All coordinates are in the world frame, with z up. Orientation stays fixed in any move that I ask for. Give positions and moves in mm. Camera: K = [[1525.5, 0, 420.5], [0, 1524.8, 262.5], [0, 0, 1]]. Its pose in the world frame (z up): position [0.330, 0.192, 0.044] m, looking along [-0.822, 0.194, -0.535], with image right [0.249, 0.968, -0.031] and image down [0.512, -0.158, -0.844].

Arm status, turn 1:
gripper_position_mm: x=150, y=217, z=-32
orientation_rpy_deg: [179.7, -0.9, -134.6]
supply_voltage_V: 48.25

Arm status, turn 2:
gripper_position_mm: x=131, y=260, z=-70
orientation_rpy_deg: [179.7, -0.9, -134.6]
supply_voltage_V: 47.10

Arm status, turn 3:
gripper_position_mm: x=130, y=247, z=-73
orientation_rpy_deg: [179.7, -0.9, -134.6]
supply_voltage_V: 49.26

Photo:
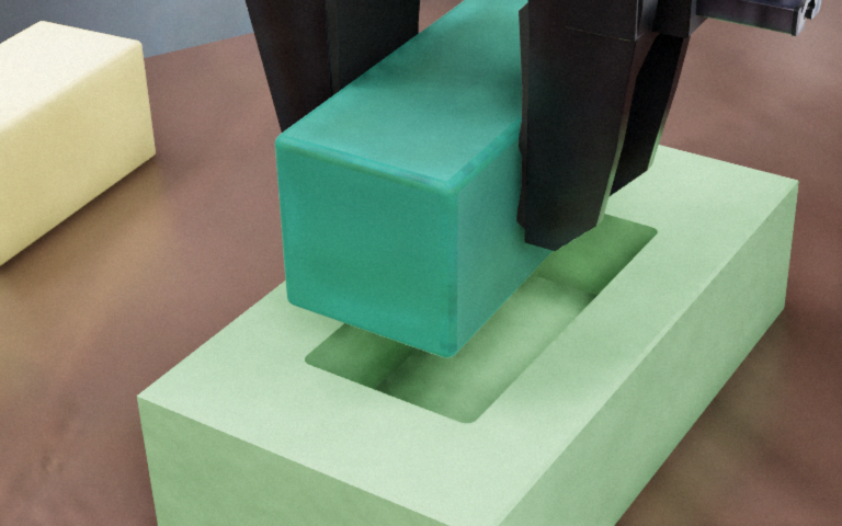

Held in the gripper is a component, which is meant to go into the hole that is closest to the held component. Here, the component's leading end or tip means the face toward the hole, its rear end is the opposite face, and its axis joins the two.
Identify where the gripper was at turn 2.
x=131, y=260, z=-70
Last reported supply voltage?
49.26 V
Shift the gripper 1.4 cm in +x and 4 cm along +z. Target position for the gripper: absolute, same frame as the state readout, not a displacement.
x=144, y=247, z=-33
